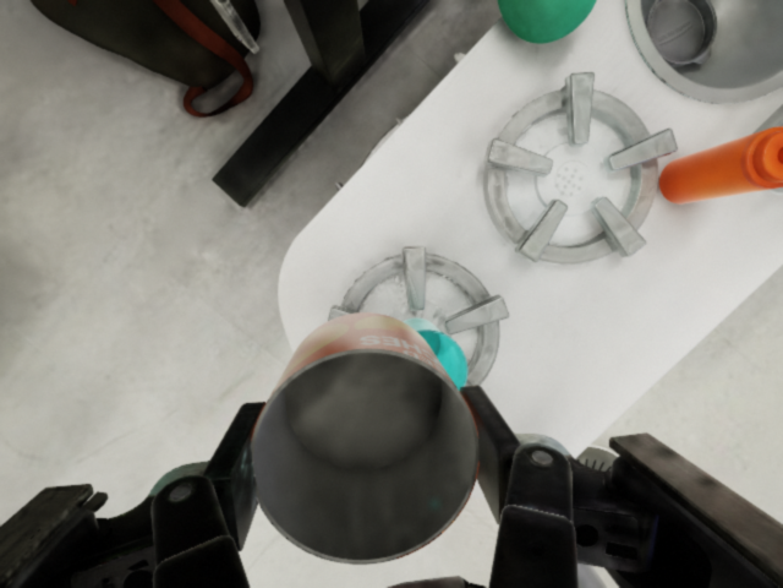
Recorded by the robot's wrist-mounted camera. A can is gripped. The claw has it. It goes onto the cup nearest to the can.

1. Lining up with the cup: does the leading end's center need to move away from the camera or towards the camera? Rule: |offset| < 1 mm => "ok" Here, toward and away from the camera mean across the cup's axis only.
away
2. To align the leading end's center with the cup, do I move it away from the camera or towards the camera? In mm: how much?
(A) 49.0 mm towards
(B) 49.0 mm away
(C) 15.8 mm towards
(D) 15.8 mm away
D
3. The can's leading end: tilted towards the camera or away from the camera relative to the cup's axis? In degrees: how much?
1.4° towards
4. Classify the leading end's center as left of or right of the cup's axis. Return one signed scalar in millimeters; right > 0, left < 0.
-30.4
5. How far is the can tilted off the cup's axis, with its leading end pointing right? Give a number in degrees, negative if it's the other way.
-3.5
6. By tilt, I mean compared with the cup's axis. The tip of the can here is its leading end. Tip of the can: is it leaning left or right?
Left.
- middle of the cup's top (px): [425, 371]
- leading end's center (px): [364, 388]
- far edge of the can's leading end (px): [373, 460]
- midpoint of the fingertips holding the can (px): [363, 411]
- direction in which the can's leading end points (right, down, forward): [-0.08, -0.14, 0.99]
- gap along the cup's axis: 59.1 mm
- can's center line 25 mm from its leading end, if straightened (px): [360, 413]
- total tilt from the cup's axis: 3.7°
